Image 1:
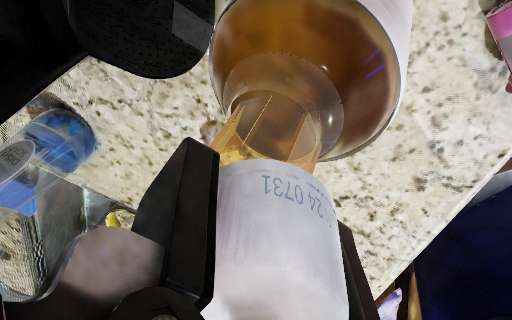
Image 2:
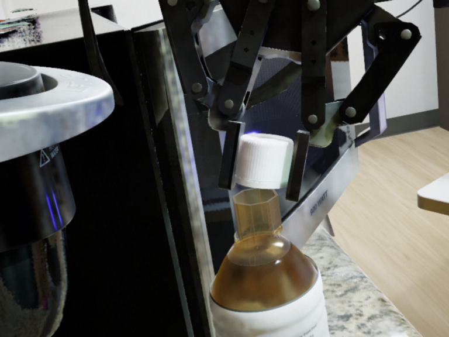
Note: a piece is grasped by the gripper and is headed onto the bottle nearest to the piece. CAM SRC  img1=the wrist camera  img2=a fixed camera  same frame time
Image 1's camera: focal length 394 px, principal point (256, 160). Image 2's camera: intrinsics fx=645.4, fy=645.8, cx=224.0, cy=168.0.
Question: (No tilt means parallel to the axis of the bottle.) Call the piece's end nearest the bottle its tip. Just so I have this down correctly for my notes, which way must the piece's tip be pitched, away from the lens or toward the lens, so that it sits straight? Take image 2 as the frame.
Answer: Away

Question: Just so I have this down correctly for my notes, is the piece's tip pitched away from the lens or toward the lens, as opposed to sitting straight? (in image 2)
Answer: Toward

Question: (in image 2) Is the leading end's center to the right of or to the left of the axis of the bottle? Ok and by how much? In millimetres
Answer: Right, 5.1 mm

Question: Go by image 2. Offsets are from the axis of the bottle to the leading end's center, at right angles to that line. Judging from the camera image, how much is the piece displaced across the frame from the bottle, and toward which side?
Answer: 5.1 mm toward the right

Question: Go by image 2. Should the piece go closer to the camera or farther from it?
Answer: Closer

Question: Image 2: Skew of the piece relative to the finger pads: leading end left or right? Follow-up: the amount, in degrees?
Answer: Right, 4.4 deg
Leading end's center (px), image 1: (262, 216)
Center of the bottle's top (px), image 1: (247, 190)
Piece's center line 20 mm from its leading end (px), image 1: (255, 300)
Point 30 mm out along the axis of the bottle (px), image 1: (188, 303)
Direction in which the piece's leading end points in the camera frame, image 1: [0.07, -0.60, 0.80]
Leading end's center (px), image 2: (262, 182)
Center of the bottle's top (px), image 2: (254, 195)
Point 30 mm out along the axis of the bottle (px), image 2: (247, 143)
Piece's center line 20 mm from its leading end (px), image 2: (265, 146)
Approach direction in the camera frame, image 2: [0.15, 0.93, 0.32]
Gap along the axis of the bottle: 6.4 mm
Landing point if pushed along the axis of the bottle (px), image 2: (263, 193)
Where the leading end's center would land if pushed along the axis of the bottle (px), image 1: (270, 196)

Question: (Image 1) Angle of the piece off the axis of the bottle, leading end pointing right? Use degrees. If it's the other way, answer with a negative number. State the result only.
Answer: -13.3

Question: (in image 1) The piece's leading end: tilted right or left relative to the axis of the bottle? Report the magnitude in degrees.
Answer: Left, 13.3 deg
